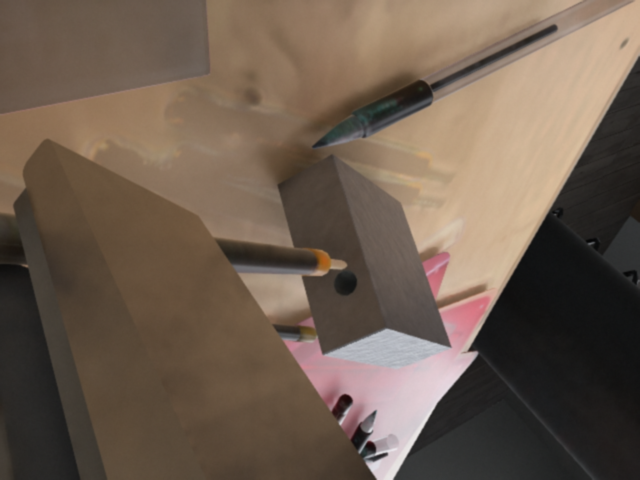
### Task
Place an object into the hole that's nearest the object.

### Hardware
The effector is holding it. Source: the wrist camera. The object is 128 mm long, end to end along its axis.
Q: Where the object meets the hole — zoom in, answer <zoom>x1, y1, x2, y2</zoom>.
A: <zoom>280, 220, 380, 320</zoom>
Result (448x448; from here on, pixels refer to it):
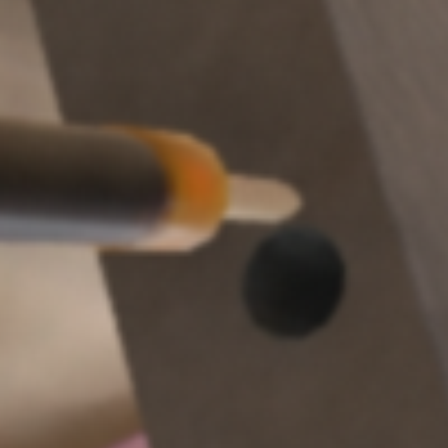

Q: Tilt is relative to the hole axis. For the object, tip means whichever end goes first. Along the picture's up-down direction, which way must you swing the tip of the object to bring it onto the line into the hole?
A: Downward

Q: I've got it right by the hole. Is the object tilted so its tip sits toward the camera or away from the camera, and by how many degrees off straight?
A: Tip away from the camera, 14.8°
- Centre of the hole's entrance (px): (293, 282)
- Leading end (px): (293, 202)
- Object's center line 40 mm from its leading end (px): (36, 181)
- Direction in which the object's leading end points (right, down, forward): [0.33, 0.06, 0.94]
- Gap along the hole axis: 2.0 mm
